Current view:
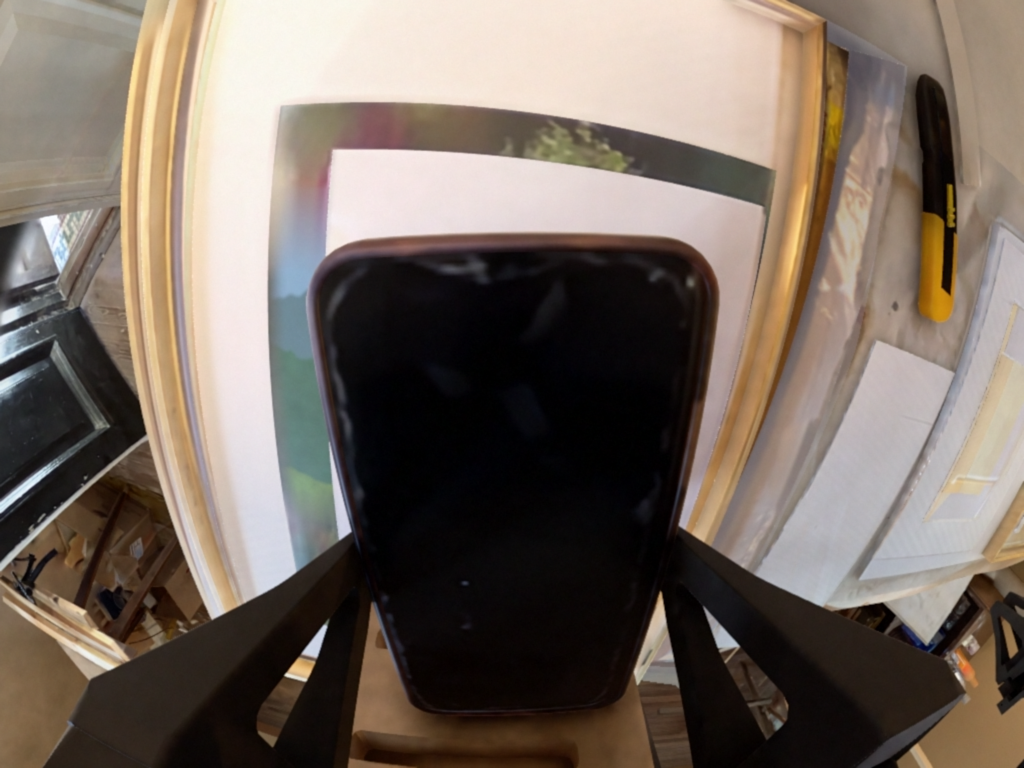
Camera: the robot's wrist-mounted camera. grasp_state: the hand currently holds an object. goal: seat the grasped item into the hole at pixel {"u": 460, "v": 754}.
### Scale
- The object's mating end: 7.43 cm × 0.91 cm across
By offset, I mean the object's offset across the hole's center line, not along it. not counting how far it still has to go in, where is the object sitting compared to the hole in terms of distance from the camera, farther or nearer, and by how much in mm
farther, 16.3 mm
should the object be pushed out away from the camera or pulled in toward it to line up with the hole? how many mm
pulled in toward the camera, 16.3 mm
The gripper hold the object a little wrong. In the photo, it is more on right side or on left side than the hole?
Right side
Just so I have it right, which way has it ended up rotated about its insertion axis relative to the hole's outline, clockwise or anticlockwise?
Anticlockwise
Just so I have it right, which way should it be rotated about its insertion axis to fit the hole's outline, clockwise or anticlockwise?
Clockwise
